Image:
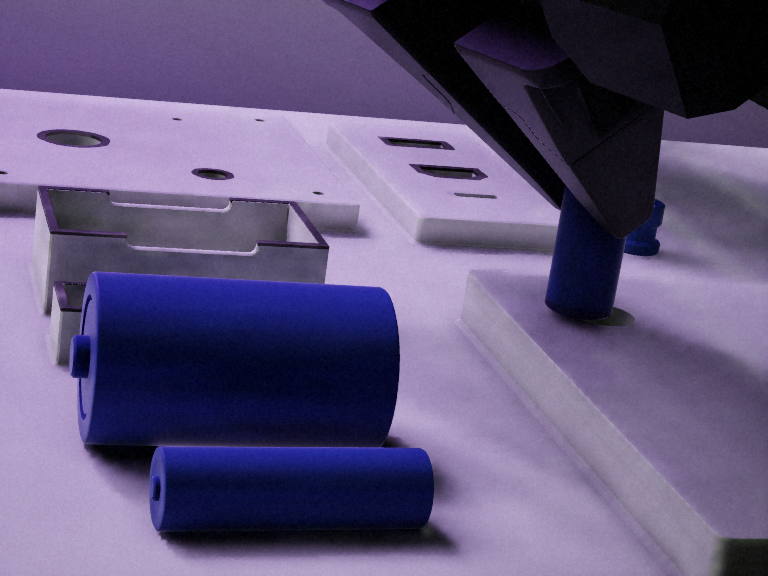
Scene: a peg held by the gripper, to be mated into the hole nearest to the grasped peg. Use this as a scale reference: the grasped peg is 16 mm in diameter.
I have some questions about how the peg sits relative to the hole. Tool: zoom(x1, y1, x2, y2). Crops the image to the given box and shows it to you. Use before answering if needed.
zoom(490, 190, 680, 380)
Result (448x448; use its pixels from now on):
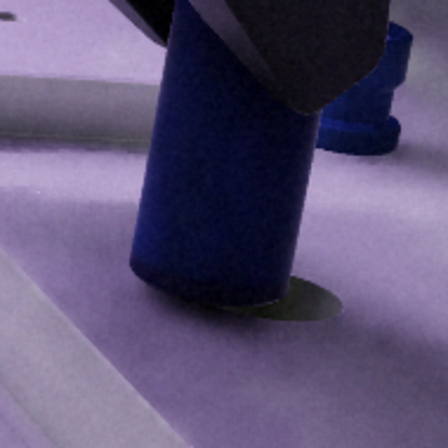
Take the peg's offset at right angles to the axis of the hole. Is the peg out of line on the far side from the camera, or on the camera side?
On the camera side, 4.5 mm.
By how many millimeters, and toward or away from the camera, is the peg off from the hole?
4.5 mm toward the camera.
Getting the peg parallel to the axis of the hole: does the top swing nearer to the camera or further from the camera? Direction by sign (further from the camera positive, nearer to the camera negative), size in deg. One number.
0
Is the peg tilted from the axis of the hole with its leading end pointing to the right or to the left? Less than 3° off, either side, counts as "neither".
neither
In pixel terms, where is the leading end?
(207,280)
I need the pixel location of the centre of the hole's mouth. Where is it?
(259,291)
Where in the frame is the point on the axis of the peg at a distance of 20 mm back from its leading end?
(242,89)
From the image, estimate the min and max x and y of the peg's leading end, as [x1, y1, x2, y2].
[128, 253, 287, 308]
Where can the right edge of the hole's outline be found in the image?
(343,306)
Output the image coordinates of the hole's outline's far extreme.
(263,268)
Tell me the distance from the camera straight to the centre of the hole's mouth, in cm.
42.4 cm
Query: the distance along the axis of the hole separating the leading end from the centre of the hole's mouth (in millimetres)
1.6 mm
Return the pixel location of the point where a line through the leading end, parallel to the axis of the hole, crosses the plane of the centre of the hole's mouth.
(204,295)
